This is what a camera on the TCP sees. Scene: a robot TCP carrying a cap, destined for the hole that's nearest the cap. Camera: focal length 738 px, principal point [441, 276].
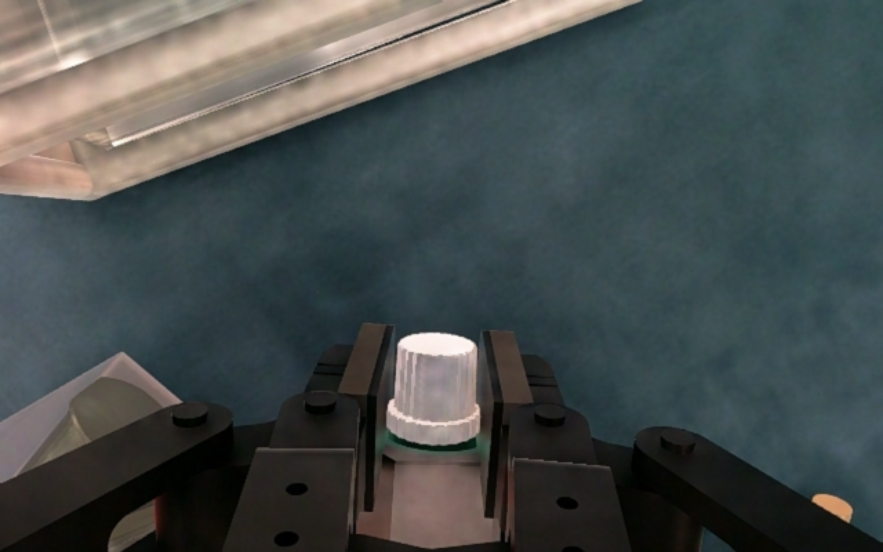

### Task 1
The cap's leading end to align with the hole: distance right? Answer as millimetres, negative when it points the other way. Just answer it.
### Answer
1
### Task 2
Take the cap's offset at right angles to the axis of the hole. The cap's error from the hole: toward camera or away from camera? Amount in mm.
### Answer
Toward camera, 5 mm.
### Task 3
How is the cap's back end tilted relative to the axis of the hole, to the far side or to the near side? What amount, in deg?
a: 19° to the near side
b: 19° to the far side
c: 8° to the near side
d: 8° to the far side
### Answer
c
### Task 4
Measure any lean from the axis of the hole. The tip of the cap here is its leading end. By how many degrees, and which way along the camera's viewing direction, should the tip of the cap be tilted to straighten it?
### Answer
8° toward the camera
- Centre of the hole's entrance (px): [435, 436]
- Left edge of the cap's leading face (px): [385, 423]
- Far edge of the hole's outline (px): [436, 422]
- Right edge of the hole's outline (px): [484, 439]
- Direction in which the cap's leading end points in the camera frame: [-0.05, 0.98, 0.20]
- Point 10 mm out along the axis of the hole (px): [438, 389]
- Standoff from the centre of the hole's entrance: 4 mm
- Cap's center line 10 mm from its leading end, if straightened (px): [436, 377]
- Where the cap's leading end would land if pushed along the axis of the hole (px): [432, 443]
